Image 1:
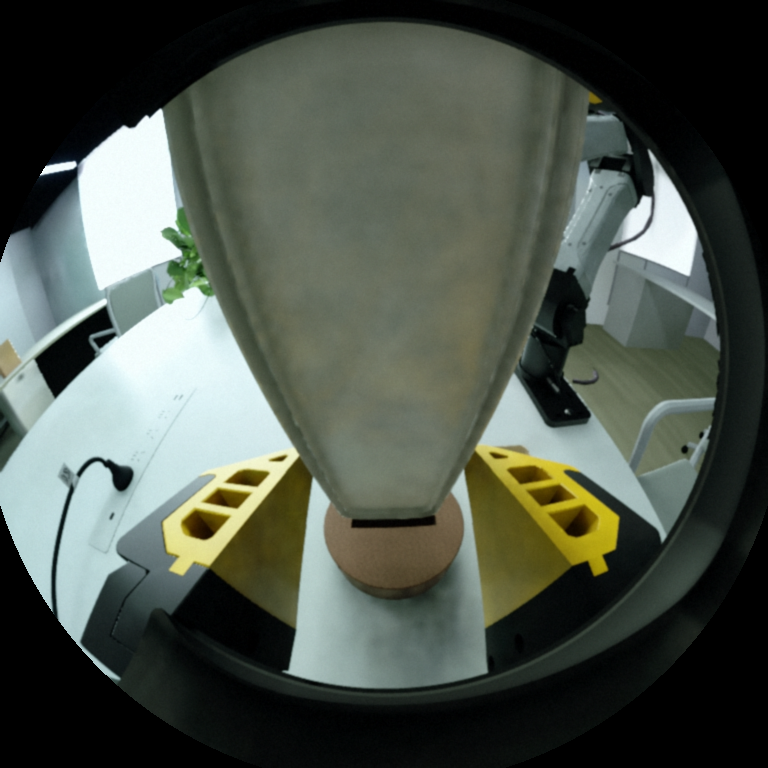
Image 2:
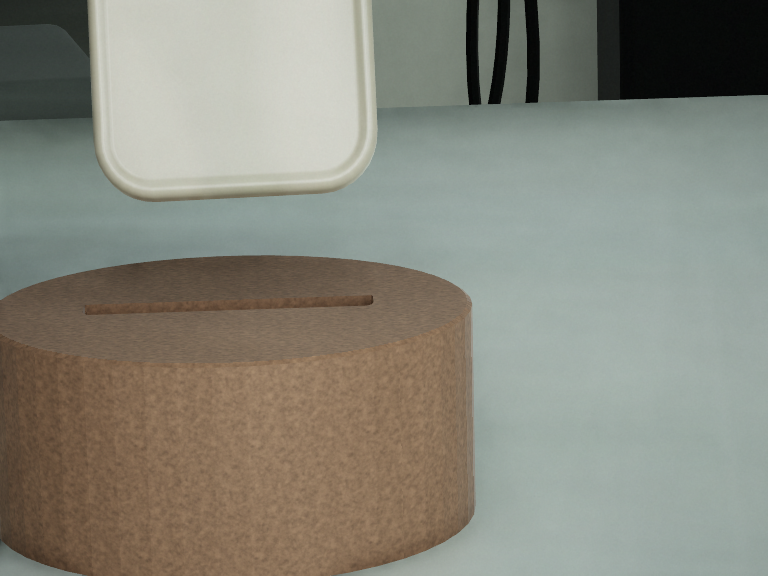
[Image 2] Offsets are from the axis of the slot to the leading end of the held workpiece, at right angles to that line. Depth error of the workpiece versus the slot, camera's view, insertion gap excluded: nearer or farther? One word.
farther
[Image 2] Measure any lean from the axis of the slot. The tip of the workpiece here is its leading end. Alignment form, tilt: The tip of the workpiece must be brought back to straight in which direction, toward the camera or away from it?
The tip must be brought back 14° away from the camera.
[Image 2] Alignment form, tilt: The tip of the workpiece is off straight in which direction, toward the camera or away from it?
The tip is off straight by 14° toward the camera.
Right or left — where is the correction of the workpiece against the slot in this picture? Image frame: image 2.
Left
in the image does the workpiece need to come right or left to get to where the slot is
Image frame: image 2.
left
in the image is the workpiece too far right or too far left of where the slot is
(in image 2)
too far right
